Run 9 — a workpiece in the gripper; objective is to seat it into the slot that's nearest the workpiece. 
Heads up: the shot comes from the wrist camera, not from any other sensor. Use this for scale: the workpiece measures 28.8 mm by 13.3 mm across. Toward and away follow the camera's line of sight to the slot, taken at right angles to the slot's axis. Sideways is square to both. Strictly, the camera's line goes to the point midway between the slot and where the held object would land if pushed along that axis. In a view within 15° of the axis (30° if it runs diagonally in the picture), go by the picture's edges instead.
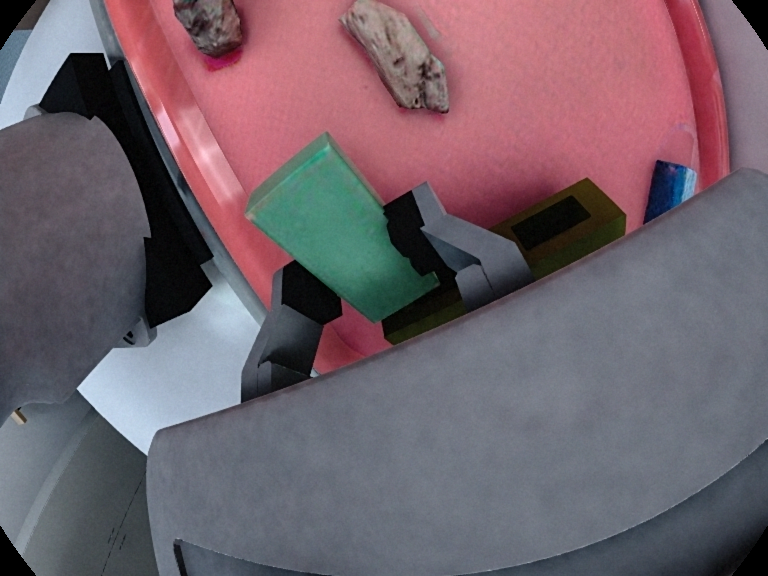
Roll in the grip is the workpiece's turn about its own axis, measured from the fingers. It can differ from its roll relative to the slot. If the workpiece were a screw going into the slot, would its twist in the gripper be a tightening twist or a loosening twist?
It would be a loosening twist of 7 degrees.
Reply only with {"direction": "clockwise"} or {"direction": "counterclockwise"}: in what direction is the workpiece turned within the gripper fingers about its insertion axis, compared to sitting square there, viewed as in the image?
{"direction": "counterclockwise"}
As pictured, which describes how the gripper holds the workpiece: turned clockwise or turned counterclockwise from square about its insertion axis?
It's held turned counterclockwise from square.
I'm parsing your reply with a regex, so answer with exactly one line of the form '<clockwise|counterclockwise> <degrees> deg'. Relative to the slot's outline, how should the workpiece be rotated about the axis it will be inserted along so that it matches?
clockwise 5 deg
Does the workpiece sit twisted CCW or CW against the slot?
It sits twisted 5° CCW.
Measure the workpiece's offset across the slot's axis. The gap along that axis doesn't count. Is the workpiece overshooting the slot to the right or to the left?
left
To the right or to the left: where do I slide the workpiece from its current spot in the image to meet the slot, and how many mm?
To the right, 12 mm
